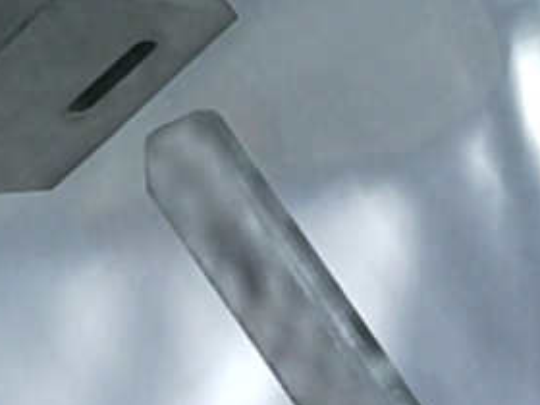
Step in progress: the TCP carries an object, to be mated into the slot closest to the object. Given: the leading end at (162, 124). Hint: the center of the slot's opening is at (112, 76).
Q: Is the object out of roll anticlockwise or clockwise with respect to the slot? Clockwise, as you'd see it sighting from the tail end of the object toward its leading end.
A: anticlockwise
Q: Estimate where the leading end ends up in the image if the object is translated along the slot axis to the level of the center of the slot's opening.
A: (125, 73)
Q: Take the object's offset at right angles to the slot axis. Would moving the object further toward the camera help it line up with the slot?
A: Yes
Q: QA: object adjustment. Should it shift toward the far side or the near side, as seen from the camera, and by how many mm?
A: Near side, 1.7 mm
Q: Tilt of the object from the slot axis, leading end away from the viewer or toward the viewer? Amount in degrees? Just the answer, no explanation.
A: 1.6 deg toward
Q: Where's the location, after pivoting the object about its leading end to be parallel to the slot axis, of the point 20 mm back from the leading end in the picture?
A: (239, 233)
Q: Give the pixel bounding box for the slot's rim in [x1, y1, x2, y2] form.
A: [67, 40, 157, 112]
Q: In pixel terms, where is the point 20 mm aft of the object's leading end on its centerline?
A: (239, 234)
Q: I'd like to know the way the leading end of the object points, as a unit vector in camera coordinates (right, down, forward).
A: [-0.59, -0.78, 0.23]
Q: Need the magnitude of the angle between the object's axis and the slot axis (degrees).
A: 1.6
